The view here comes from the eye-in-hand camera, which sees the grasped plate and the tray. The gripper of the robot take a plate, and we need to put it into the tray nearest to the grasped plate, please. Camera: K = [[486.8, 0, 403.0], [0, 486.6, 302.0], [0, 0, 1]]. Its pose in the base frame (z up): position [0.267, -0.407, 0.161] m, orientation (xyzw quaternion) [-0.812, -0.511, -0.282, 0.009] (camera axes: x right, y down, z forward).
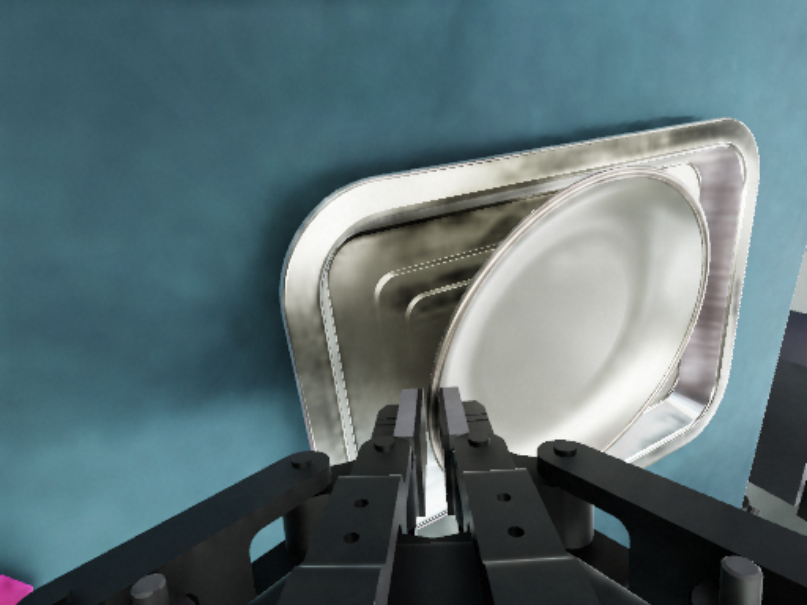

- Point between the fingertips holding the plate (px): (432, 425)
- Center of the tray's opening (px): (578, 354)
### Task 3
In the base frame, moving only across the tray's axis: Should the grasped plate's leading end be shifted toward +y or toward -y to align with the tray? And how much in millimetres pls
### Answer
+y, 18 mm
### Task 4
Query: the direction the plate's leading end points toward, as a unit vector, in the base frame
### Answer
[-0.14, 0.04, -0.99]
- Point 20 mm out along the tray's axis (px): (616, 371)
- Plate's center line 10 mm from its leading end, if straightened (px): (577, 344)
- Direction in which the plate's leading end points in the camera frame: [-0.48, -0.41, 0.78]
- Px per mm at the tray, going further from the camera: 1.4
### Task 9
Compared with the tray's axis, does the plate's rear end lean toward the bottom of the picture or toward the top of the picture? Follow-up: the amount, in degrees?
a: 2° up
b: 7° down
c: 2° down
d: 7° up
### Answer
b
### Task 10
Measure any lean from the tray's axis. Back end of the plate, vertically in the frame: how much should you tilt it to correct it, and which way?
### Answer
7°, up
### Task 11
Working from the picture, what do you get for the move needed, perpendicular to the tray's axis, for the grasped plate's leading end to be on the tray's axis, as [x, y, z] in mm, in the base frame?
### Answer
[26.1, 18.1, 0.0]
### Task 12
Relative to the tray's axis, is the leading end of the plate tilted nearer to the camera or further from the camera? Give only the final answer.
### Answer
Nearer
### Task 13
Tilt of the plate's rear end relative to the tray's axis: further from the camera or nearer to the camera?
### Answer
Further
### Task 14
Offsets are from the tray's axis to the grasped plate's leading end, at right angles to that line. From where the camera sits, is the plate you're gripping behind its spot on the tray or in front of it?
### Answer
In front
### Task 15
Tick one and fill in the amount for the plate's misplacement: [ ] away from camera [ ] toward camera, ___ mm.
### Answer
Toward camera, 32 mm
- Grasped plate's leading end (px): (558, 335)
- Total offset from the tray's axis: 32 mm
